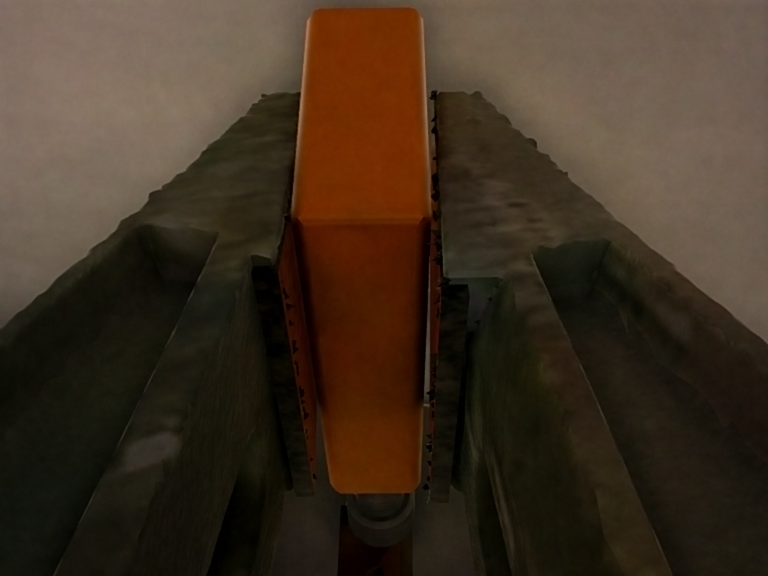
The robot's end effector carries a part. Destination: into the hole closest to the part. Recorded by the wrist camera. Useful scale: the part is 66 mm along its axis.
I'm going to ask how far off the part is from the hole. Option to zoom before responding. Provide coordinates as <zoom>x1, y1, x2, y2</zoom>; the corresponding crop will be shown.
<zoom>340, 336, 580, 576</zoom>
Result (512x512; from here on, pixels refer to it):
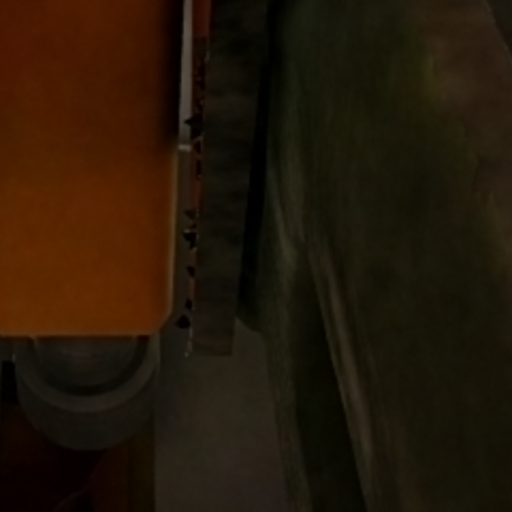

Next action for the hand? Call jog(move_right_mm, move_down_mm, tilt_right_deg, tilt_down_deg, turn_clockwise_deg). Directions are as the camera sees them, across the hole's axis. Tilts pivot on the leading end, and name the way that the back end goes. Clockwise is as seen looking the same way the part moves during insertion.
jog(0.5, 1.7, 15, -2, 0)

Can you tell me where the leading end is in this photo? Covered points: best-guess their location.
[87, 385]

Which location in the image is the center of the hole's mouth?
[76, 446]

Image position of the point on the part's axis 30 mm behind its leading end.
[76, 118]

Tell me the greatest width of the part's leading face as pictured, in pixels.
141 px

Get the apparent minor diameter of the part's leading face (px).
133 px

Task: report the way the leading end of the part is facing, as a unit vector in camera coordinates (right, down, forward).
[0.01, 0.60, 0.80]

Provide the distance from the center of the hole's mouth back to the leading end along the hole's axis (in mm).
4.5 mm

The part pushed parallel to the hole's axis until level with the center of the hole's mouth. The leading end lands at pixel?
[68, 417]

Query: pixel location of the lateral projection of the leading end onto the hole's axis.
[96, 415]

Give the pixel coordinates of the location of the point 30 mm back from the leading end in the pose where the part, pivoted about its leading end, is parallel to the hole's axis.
[255, 111]
